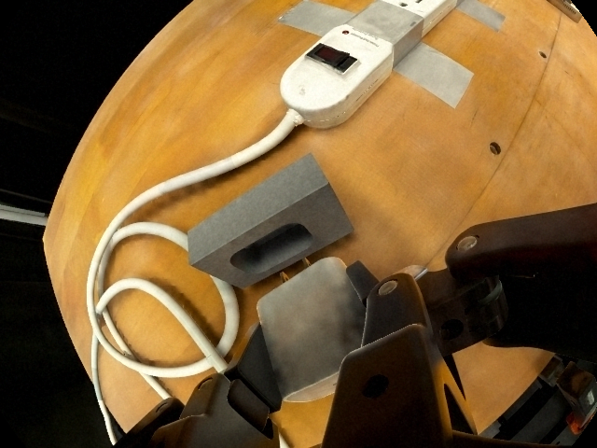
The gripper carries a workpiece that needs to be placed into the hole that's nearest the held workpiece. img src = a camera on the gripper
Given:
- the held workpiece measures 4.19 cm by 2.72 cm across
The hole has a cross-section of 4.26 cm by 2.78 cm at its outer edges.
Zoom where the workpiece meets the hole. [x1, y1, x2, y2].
[170, 150, 440, 420]
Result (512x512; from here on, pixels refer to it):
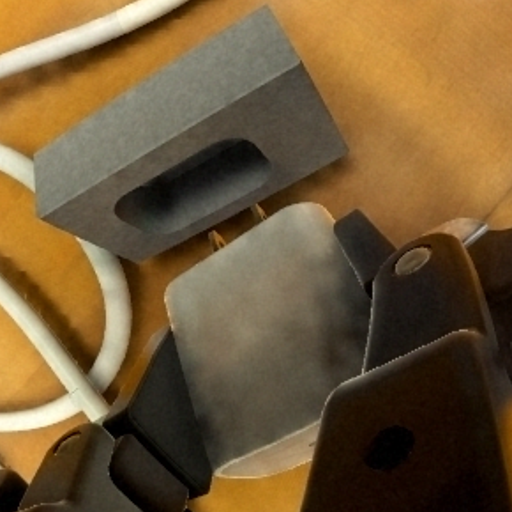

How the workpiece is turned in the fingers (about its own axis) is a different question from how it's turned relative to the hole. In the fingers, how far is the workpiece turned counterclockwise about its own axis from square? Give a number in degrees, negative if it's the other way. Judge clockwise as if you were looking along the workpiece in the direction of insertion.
0

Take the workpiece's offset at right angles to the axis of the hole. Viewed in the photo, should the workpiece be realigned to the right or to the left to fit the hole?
Left

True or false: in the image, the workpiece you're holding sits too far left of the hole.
False

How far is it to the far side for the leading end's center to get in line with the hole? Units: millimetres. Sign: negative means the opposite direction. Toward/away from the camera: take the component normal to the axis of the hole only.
1.1

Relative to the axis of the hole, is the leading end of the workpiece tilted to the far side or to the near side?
Far side

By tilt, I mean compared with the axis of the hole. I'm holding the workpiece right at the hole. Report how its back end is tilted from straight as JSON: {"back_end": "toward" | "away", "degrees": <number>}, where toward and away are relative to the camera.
{"back_end": "toward", "degrees": 14}

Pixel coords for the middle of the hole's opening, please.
(194,191)

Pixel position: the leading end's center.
(235,221)

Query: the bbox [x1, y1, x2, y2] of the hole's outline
[114, 138, 272, 233]

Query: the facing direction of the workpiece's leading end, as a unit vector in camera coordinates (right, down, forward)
[-0.30, -0.56, 0.77]

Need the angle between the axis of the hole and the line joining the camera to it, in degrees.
58°

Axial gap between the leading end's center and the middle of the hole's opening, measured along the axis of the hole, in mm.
12.9 mm

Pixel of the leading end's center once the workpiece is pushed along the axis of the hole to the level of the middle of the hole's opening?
(221,180)

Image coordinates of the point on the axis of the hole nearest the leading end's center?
(206,233)

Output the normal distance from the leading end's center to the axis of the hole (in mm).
8.0 mm
